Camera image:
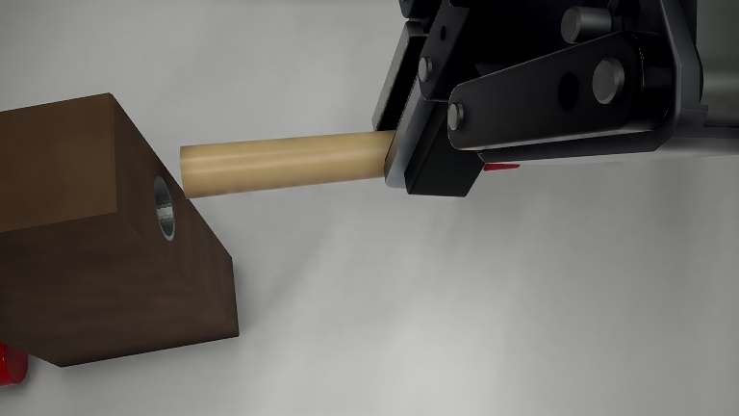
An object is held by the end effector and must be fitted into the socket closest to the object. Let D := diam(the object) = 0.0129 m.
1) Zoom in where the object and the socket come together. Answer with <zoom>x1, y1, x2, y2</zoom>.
<zoom>90, 10, 350, 270</zoom>
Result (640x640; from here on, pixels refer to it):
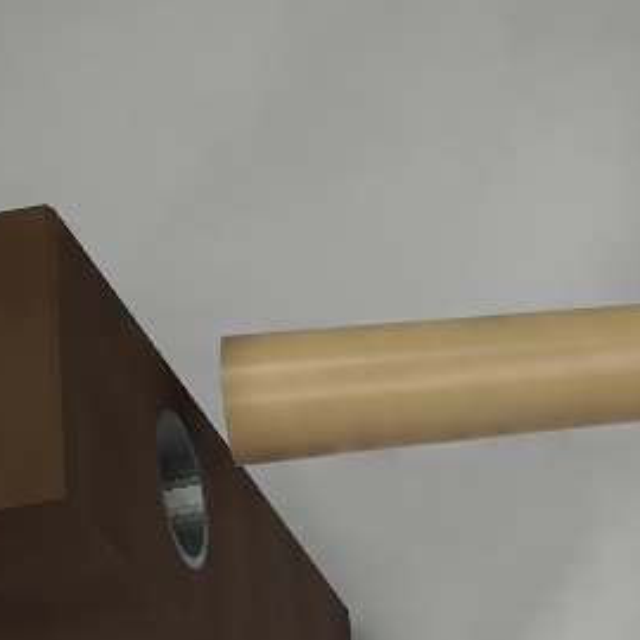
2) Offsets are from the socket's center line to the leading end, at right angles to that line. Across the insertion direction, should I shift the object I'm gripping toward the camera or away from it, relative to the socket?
I should shift it toward the camera.
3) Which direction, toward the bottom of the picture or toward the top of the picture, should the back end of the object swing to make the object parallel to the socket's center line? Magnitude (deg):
Up, 4.6°
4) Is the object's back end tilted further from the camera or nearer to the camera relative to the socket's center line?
Further
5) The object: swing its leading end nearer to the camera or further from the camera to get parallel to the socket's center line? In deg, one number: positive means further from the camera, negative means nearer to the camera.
6.6
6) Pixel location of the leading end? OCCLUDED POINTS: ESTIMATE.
[230, 401]
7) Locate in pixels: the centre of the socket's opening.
[182, 489]
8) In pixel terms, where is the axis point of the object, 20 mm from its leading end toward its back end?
[433, 382]
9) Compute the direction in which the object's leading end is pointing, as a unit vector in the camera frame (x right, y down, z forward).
[-0.99, 0.10, -0.12]
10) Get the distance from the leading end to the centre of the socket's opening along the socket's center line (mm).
5 mm
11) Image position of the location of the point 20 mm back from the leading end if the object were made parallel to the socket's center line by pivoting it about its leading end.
[429, 366]
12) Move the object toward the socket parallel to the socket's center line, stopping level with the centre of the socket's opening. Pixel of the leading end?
[182, 409]
